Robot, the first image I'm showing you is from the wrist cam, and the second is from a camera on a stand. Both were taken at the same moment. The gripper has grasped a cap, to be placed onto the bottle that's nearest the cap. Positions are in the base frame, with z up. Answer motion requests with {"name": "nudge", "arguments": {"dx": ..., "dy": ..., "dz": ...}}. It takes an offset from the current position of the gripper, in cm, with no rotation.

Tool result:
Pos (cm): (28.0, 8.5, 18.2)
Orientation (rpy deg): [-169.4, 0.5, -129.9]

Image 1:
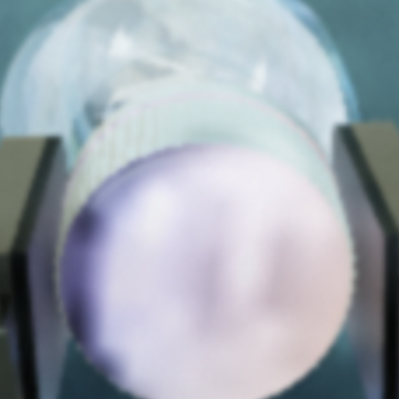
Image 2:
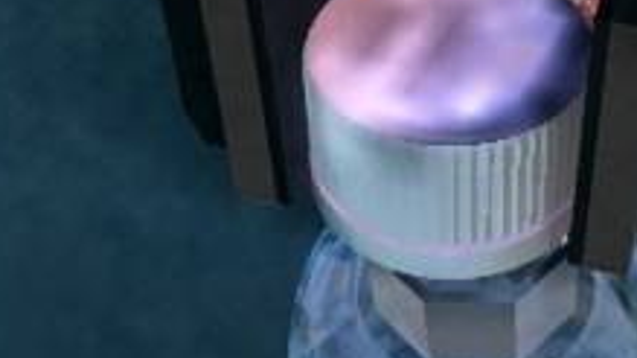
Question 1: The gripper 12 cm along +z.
{"name": "nudge", "arguments": {"dx": 0.0, "dy": 0.0, "dz": 12.0}}
